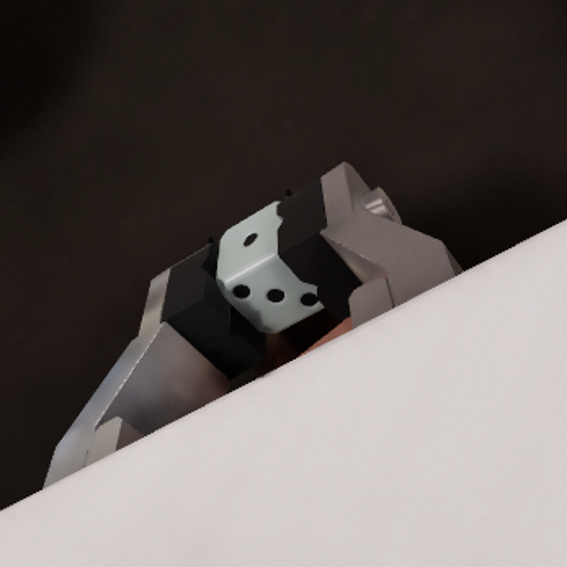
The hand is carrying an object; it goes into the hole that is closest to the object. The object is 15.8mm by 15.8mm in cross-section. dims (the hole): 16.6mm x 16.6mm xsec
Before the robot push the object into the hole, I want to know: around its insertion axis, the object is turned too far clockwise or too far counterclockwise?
Too far clockwise
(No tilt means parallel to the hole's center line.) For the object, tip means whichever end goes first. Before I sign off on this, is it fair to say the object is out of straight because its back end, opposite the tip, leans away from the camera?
No
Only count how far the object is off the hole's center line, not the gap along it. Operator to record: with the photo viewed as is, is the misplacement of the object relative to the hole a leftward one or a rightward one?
Rightward
